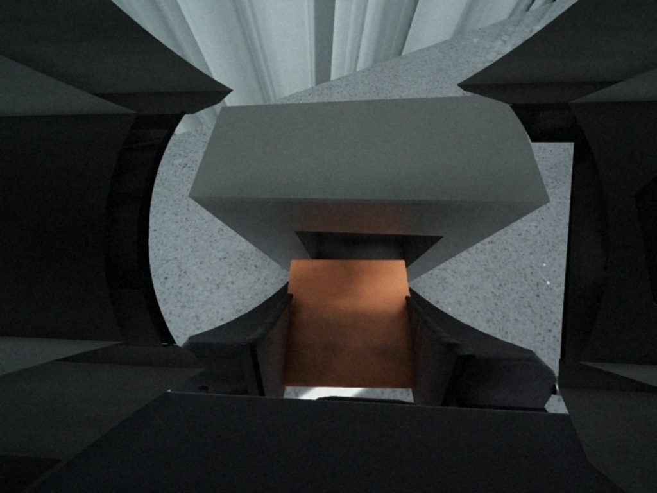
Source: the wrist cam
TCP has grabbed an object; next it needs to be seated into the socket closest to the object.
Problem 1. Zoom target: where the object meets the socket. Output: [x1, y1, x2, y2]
[210, 150, 490, 430]
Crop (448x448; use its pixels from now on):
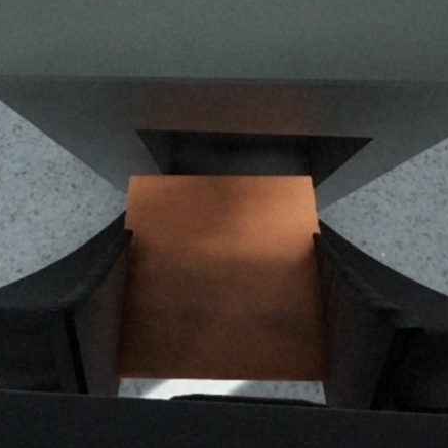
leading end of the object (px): (215, 198)
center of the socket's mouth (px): (242, 167)
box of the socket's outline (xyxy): [134, 129, 375, 191]
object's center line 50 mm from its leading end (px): (218, 332)
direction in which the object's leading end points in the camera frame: [0.01, -0.91, 0.41]
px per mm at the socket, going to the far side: 0.8
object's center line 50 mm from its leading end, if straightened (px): (208, 330)
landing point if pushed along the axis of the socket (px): (216, 181)
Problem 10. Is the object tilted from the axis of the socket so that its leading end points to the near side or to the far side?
far side
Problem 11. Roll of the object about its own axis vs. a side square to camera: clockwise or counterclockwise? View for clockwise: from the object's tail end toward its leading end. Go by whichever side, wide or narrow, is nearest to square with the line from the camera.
clockwise
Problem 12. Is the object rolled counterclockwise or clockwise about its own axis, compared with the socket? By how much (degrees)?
clockwise, 4.0°
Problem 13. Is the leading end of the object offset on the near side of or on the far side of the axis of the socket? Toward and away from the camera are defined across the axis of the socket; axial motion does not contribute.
far side
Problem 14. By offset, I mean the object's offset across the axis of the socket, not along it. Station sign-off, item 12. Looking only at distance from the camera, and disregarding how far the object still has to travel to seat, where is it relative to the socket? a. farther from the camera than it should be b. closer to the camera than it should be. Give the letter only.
a
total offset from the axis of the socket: 24 mm
